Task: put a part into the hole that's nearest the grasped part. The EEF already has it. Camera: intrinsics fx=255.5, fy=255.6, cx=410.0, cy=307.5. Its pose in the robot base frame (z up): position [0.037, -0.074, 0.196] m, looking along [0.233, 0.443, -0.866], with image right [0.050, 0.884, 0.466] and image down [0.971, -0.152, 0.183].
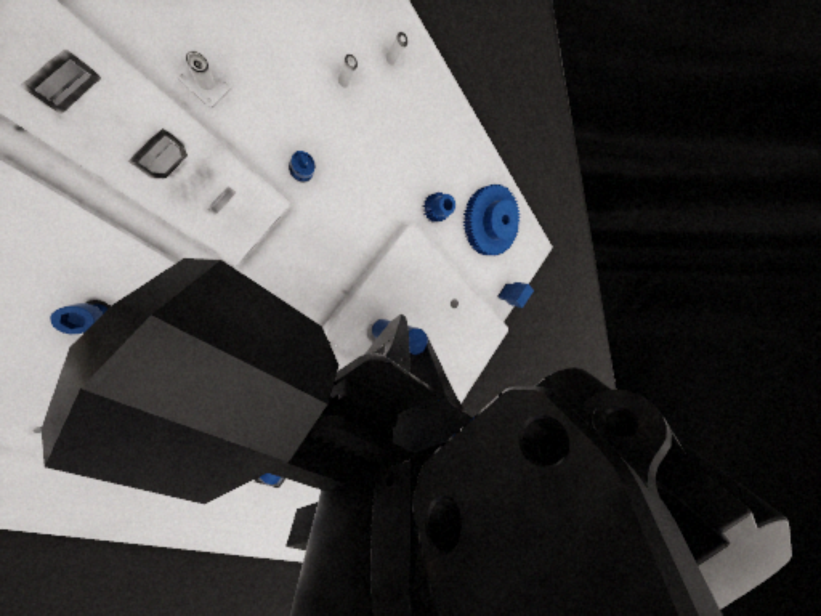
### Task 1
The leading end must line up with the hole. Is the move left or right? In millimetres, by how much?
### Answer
left, 1.7 mm

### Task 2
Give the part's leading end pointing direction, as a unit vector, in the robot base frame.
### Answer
[0.10, -0.06, -0.99]

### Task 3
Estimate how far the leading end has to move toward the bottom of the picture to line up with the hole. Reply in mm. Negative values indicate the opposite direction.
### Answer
3.0

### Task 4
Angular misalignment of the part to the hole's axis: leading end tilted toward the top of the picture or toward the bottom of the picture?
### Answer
down

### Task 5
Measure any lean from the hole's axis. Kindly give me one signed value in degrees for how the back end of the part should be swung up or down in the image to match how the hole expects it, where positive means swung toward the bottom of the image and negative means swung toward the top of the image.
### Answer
+6°

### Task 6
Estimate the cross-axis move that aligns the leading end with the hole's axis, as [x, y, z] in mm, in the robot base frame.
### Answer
[2.9, -1.9, 0.0]

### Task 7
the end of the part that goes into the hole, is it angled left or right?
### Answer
left

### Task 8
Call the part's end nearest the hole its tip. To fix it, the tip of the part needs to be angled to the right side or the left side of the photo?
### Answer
It needs to be angled to the right side.

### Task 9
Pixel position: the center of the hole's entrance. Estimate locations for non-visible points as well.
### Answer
(377, 332)

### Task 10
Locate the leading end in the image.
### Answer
(381, 329)

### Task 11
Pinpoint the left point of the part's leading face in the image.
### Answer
(371, 330)

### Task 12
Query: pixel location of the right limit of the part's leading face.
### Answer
(391, 327)

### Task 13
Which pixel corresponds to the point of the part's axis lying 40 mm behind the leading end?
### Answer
(408, 338)

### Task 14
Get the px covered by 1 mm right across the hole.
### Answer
1.3

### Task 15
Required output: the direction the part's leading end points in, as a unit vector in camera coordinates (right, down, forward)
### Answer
[-0.51, -0.07, 0.86]

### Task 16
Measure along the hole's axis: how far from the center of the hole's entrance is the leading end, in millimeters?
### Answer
Hard to tell at this size: probably 0 to 10 mm. A closer look would settle it.

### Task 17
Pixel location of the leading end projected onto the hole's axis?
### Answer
(379, 333)

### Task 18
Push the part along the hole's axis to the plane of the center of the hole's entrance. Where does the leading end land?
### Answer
(379, 328)
